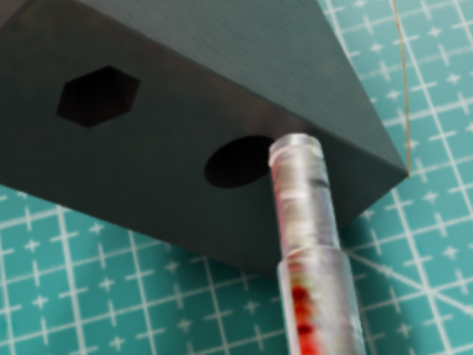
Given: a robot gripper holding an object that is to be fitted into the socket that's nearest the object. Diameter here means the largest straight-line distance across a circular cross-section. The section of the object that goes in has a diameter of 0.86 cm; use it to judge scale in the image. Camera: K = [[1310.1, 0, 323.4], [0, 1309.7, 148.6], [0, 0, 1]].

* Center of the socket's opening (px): (242, 162)
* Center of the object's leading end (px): (293, 145)
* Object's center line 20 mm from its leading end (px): (315, 284)
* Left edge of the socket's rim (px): (205, 179)
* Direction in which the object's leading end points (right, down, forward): [-0.14, -0.81, 0.57]
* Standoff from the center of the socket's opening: 1.3 mm
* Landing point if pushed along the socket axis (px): (290, 137)

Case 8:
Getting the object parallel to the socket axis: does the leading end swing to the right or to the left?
Left

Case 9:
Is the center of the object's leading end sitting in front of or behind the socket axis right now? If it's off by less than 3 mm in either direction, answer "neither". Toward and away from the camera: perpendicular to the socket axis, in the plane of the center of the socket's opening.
neither
